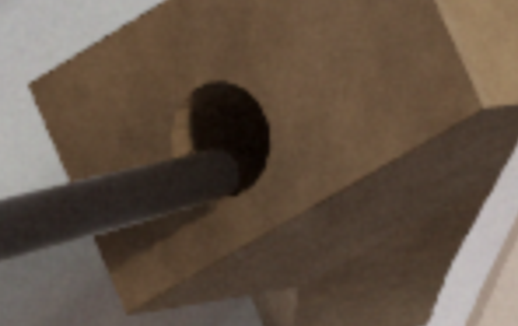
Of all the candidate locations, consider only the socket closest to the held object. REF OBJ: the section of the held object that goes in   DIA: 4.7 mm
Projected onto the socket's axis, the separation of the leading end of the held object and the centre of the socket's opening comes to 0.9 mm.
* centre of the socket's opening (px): (220, 139)
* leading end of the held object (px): (219, 173)

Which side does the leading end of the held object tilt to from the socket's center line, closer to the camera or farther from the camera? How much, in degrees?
farther, 4 degrees

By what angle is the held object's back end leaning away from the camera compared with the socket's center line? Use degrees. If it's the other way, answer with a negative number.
-4
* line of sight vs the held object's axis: 29 degrees
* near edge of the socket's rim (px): (270, 134)
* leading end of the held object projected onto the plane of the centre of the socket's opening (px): (225, 172)
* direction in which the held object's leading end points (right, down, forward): [0.42, -0.07, 0.90]
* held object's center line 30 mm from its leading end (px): (46, 218)
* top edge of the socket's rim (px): (214, 81)
